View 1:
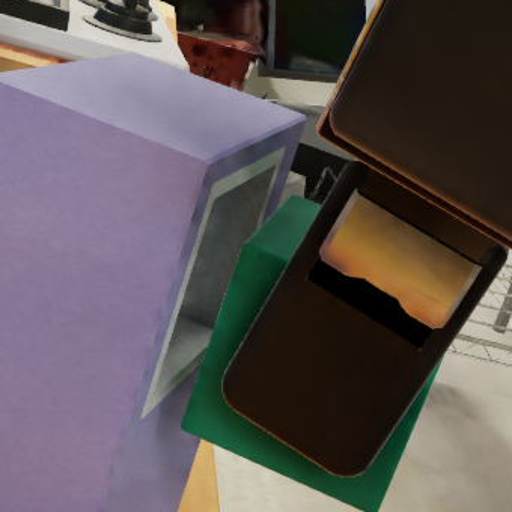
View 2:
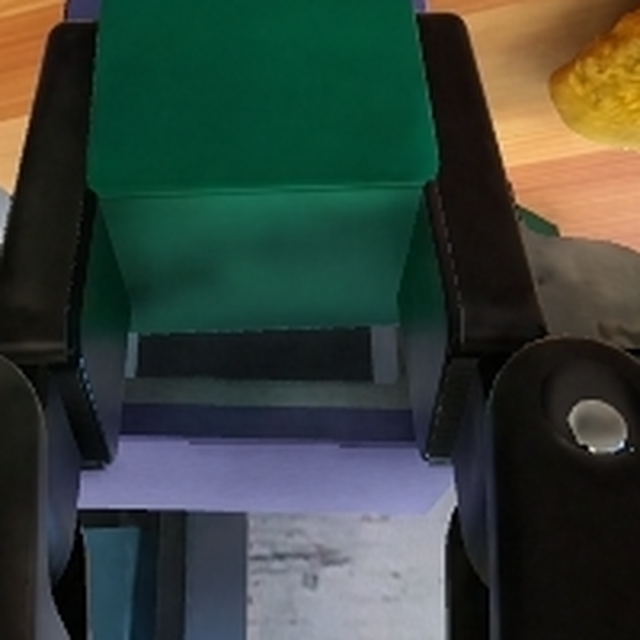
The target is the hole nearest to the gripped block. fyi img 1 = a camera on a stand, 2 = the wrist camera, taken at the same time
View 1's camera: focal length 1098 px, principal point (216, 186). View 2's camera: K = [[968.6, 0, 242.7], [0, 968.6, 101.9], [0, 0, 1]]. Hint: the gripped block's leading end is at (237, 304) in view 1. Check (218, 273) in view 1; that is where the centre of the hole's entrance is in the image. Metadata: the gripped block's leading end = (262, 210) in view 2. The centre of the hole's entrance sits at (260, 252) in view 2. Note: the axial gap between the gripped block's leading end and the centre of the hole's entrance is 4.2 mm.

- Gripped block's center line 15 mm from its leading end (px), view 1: (332, 344)
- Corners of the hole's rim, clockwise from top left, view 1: (214, 199), (276, 164), (221, 333), (152, 397)
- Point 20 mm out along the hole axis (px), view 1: (344, 325)
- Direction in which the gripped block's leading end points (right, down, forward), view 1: [-0.91, -0.37, 0.19]
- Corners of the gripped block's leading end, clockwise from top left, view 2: (139, 110), (378, 101), (407, 327), (128, 336)
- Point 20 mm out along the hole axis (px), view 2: (268, 163)
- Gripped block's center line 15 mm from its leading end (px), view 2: (260, 136)
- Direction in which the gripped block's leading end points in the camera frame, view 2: [0.03, 0.58, 0.81]
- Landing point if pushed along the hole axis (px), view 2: (261, 227)
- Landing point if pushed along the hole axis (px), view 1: (211, 293)
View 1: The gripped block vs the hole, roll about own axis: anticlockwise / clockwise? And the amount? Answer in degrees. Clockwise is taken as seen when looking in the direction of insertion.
2 deg anticlockwise
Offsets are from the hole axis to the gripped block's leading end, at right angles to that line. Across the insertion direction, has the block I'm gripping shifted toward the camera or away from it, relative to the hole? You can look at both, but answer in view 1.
It has shifted away from the camera.
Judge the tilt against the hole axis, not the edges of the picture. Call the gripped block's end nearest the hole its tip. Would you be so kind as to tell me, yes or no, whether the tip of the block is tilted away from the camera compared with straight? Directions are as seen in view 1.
No
